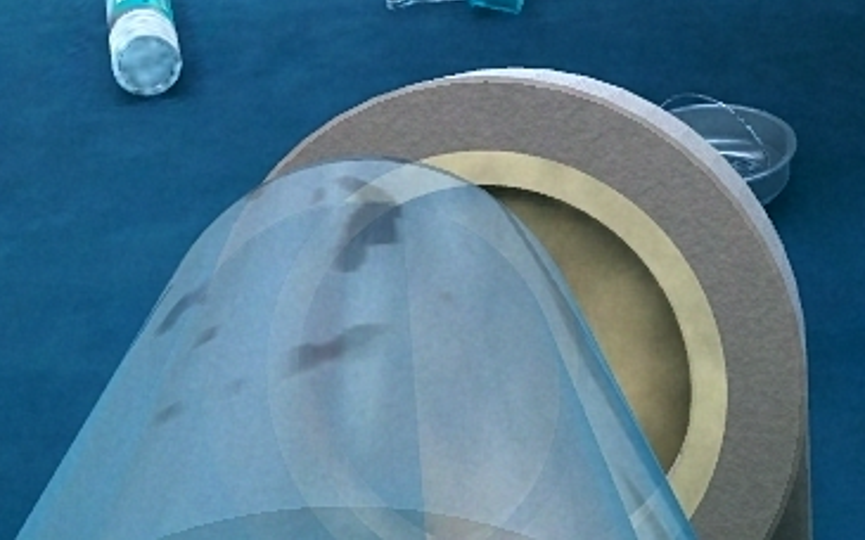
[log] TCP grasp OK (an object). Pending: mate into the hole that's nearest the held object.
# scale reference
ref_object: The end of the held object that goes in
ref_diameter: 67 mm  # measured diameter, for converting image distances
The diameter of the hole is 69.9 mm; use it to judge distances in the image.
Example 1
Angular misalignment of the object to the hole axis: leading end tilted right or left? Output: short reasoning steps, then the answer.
Leading end at [367, 362]
50 mm back along its center line: [365, 462]
If it were straight, that would be at [271, 443]
The difference has a component of 90.2 px right
At about 7.47 px/mm, that's 90.2 / 7.47 = 12.1 mm
Its rear end leans asin(12.1 / 50) = 14° that way, so its leading end points left
Answer: Left

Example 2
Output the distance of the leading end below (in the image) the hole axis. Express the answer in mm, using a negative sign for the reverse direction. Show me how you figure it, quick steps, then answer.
Leading end at [367, 362], hole at [489, 383]
Gap along the axis ≈ 33.1 mm
Pushed straight in, it lands at [414, 322]
Its miss has a component of 56.6 px toward the top of the picture
Scale that way ≈ 5.63 px/mm
Offset = 56.6 / 5.63 = 10.1 mm
Answer: -10.1

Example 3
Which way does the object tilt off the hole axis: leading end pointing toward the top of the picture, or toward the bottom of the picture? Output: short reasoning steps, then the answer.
Leading end at [367, 362]
50 mm back along its center line: [365, 462]
If it were straight, that would be at [271, 443]
The difference has a component of 15.9 px toward the bottom of the picture
At about 7.66 px/mm, that's 15.9 / 7.66 = 2.1 mm
Its rear end leans asin(2.1 / 50) = 2° that way, so its leading end points toward the top of the picture
Answer: Up
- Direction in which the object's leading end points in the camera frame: [0.00, -0.08, 1.00]
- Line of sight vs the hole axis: 17°
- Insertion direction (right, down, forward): [0.24, -0.04, 0.97]
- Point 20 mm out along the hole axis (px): [467, 410]
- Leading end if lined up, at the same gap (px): [451, 430]
